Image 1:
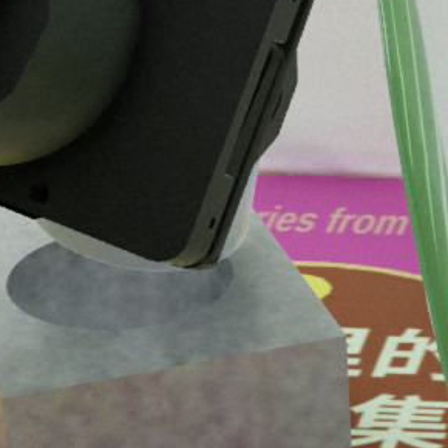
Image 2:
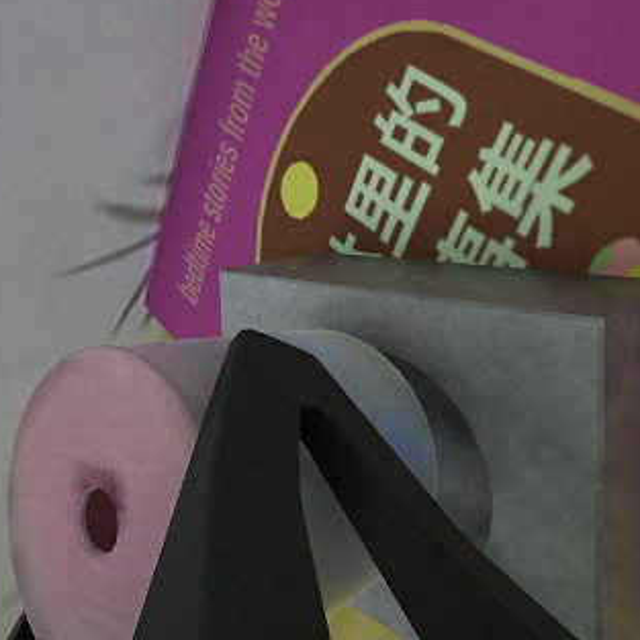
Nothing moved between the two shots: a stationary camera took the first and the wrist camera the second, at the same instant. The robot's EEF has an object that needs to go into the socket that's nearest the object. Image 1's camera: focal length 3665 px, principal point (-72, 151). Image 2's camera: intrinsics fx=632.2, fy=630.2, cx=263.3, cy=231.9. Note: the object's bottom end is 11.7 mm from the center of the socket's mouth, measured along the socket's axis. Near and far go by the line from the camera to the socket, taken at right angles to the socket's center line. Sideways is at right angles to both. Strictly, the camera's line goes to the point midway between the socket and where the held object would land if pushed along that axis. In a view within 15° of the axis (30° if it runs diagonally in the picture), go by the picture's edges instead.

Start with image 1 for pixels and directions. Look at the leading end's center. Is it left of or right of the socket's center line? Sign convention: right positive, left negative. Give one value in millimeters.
4.5

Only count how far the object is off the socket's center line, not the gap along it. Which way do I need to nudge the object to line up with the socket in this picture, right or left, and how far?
Left, 4.5 mm
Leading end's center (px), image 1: (135, 215)
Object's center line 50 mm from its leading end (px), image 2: (128, 512)
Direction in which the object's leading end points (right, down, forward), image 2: [0.63, 0.09, 0.77]
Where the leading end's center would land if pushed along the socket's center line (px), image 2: (362, 433)
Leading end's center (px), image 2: (326, 450)
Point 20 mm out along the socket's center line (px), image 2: (316, 501)
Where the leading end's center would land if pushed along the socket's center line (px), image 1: (139, 264)
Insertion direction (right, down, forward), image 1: [0.09, 0.91, 0.41]
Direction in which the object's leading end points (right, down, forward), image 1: [-0.12, 0.87, 0.49]

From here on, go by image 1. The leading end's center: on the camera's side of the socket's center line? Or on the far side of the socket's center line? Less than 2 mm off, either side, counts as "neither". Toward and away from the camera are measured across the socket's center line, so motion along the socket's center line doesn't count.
Far side

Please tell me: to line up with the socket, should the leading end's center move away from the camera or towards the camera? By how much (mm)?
Towards, 5.9 mm

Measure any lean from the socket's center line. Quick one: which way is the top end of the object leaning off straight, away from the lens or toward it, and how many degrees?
Toward the lens, 4.8°

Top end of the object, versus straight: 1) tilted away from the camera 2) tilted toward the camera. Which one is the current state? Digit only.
2
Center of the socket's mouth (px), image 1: (119, 277)
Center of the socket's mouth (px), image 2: (380, 465)
